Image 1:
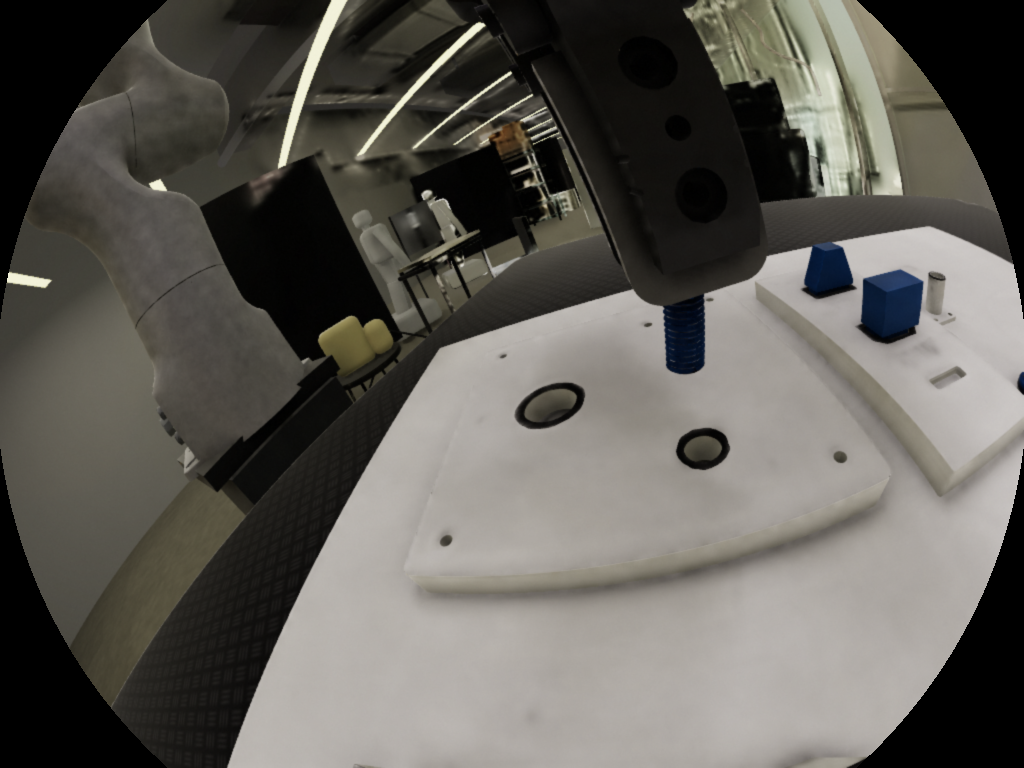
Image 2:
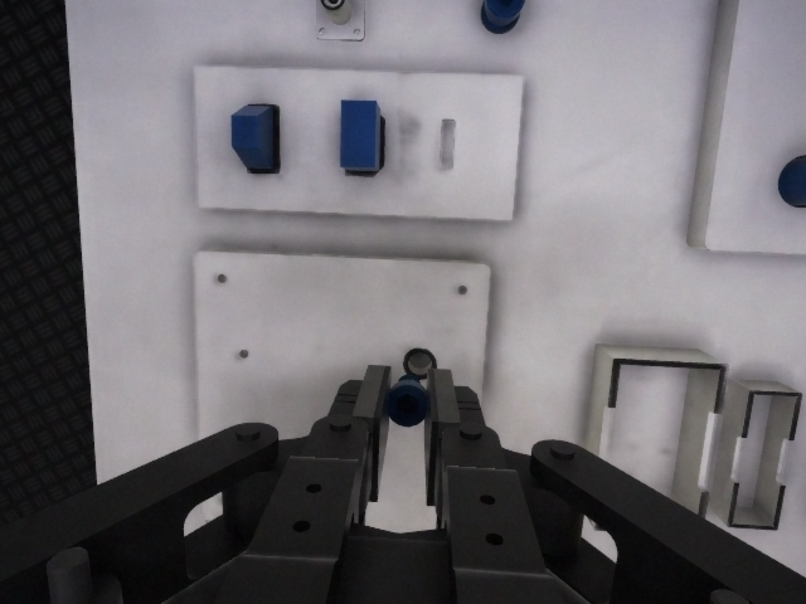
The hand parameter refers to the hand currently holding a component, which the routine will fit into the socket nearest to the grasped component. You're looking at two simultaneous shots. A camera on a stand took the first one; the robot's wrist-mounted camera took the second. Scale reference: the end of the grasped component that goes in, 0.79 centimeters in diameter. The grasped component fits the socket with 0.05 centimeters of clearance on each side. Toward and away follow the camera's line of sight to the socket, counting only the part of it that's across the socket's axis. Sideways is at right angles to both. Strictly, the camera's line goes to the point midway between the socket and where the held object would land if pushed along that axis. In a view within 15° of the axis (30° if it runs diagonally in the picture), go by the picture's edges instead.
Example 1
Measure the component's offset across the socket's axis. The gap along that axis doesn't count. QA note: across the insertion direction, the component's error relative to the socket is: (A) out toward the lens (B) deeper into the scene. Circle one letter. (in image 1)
B
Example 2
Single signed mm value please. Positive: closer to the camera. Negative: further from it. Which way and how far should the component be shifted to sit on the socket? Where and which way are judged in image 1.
2.9
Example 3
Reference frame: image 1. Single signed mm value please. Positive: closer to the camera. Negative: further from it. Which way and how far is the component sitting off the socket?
-2.9
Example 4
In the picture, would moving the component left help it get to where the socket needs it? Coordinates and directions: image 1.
No
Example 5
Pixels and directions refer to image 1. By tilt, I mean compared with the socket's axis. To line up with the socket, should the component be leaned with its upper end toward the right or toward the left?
Its upper end should be leaned toward the left.
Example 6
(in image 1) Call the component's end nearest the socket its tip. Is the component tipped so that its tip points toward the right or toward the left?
Its tip points toward the left.
